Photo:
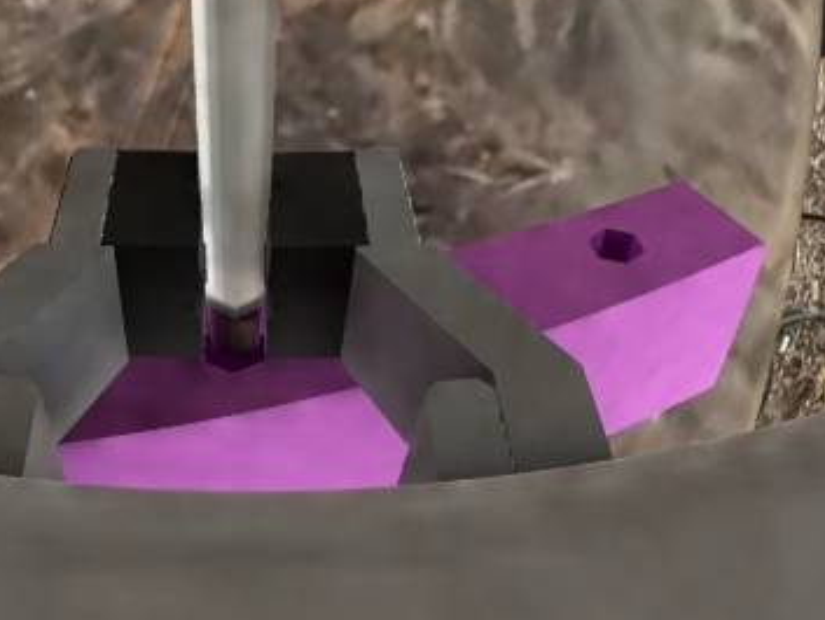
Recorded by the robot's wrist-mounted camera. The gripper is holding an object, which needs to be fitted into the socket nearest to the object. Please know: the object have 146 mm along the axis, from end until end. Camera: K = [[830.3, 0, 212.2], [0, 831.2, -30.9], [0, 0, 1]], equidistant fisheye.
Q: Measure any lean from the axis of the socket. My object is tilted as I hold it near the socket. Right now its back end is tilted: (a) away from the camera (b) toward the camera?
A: b

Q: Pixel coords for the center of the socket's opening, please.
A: [233, 347]

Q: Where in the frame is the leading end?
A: [235, 339]

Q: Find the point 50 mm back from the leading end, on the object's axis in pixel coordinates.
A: [235, 80]

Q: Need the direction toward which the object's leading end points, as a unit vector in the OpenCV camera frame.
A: [0.02, 0.81, 0.58]

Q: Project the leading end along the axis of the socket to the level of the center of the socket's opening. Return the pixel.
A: [235, 346]
